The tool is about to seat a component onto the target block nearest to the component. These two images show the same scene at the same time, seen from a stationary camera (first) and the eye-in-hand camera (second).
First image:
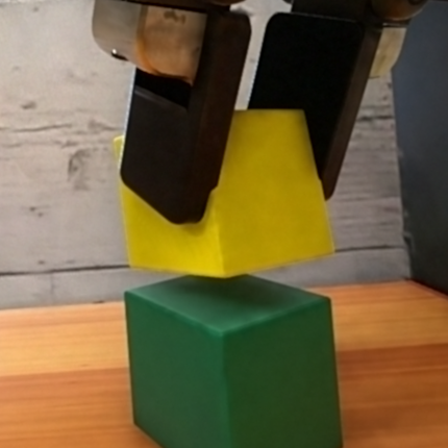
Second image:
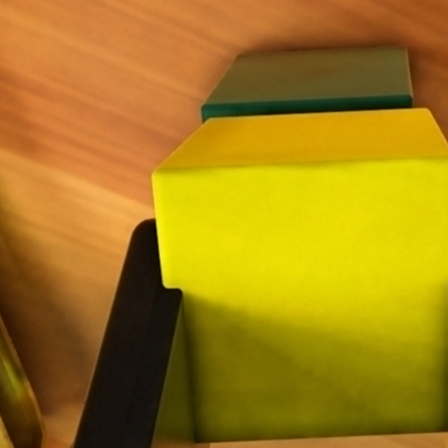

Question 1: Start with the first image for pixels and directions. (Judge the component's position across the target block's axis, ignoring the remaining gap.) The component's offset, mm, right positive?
1.6 mm
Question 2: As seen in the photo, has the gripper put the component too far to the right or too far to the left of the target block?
It has put it too far to the right.
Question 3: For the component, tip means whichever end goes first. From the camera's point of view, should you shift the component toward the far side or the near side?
The near side
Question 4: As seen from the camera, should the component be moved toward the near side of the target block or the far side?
near
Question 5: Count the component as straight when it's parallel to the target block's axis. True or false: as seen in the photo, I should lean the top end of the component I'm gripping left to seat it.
False
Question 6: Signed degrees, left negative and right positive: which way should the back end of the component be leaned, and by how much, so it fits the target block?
+4°
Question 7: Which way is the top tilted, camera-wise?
Away from the camera.
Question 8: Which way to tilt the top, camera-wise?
Toward the camera.
